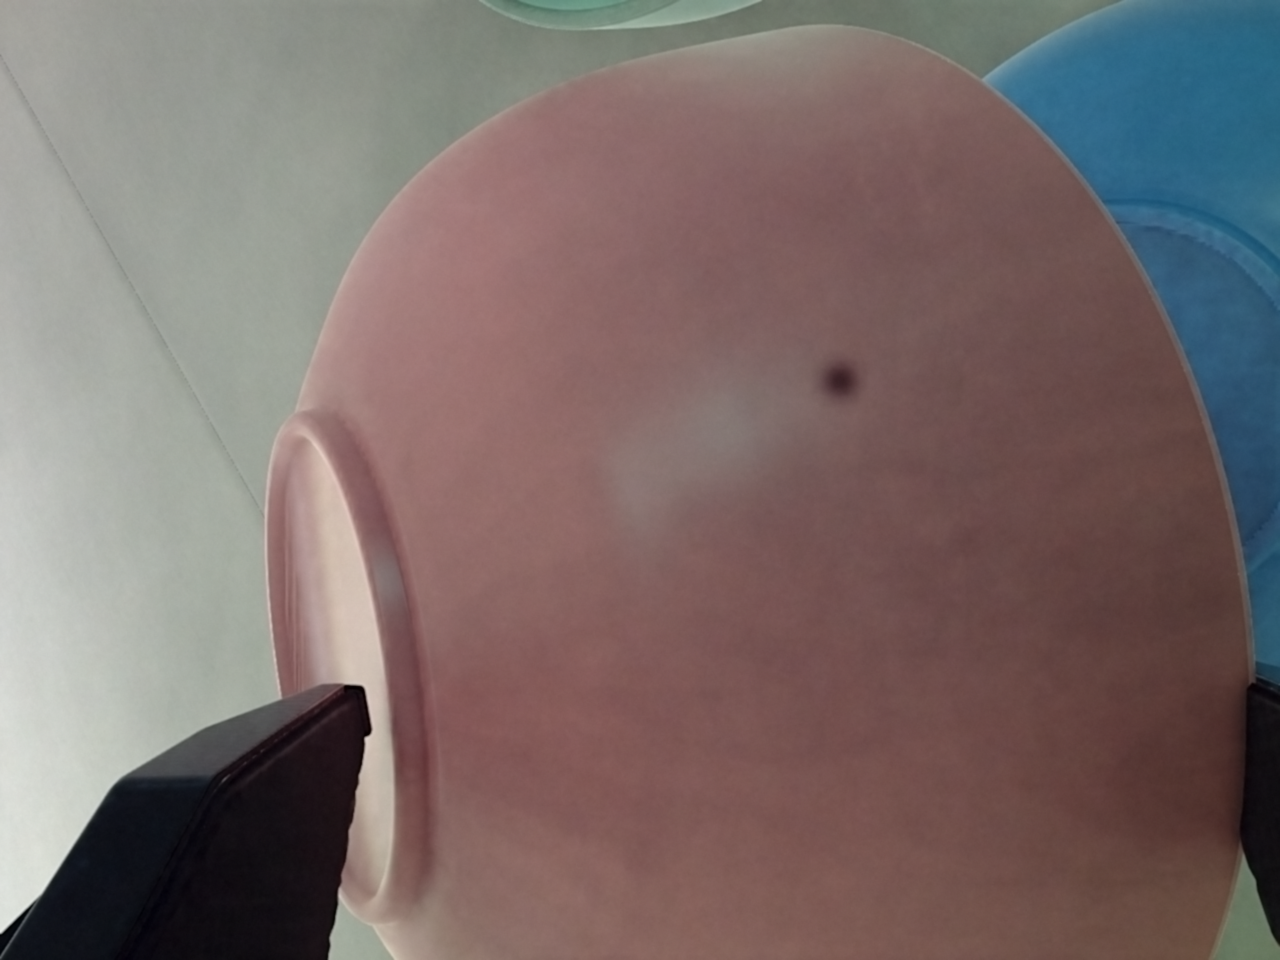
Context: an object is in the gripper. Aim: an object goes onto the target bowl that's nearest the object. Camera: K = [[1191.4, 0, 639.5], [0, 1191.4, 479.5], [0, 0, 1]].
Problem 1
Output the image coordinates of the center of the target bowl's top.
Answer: [1096, 411]

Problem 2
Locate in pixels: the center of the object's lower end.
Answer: [776, 582]

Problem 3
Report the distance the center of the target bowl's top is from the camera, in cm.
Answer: 16.6 cm

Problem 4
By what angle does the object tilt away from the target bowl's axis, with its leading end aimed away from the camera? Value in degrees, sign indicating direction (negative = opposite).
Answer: -21

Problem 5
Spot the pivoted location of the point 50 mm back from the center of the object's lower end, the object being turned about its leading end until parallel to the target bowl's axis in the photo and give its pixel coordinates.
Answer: [483, 662]

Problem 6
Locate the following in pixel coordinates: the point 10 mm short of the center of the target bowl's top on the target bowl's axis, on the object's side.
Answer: [1067, 414]

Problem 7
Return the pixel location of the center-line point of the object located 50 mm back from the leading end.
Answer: [395, 651]

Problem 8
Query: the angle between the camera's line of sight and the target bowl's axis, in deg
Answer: 20 degrees

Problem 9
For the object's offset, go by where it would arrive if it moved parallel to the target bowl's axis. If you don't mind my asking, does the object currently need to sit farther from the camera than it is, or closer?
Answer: closer

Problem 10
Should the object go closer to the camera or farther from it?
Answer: Closer

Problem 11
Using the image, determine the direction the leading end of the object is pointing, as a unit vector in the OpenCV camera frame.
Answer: [0.88, -0.11, 0.47]

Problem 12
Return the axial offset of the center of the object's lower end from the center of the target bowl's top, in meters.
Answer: 0.031 m

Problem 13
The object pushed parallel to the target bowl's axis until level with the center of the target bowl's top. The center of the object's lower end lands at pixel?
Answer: [895, 550]
